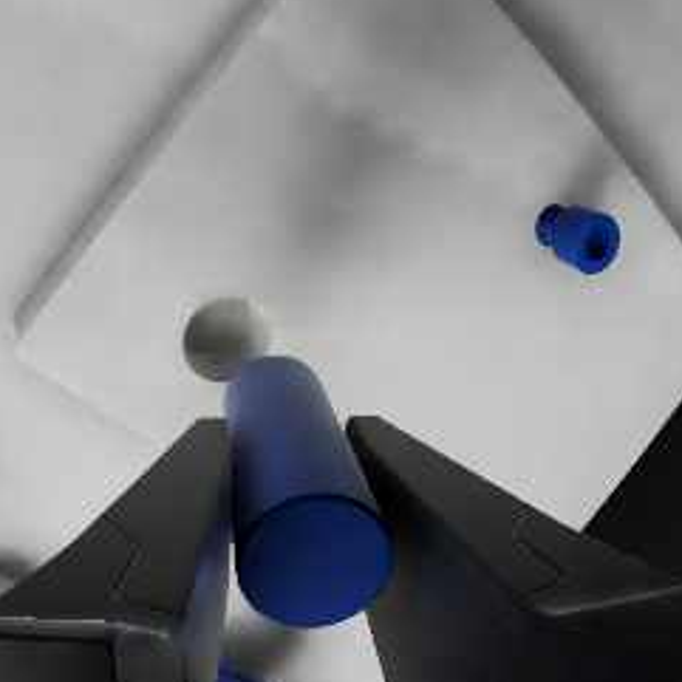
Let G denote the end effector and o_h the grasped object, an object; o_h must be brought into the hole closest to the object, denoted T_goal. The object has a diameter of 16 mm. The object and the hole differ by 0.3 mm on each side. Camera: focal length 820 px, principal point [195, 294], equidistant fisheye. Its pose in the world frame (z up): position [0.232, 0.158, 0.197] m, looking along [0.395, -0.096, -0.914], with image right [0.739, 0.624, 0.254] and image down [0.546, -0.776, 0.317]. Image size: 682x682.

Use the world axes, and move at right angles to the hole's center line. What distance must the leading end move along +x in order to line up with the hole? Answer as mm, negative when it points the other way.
-0.5
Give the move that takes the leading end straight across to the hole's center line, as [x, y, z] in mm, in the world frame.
[-0.5, 0.7, 0.0]
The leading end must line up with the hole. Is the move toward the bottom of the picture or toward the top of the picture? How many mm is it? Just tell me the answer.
up, 0.8 mm
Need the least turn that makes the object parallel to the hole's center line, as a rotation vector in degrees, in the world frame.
[-4, 16, 0]
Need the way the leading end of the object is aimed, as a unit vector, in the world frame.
[0.28, 0.07, -0.96]
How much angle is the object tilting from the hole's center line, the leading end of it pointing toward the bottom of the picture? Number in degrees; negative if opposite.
7
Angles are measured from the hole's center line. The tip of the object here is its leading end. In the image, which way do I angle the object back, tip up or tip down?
Tip up
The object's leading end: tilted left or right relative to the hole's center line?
right
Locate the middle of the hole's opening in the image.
[228, 339]
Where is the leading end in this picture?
[274, 404]
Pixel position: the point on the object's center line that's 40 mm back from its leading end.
[305, 524]
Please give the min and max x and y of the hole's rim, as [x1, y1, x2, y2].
[183, 295, 271, 381]
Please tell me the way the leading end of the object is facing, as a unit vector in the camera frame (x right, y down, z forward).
[0.01, -0.20, 0.98]
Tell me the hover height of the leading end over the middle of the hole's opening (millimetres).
25.0 mm
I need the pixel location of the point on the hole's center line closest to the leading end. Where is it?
[275, 399]
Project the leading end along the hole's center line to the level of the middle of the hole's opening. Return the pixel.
[227, 344]
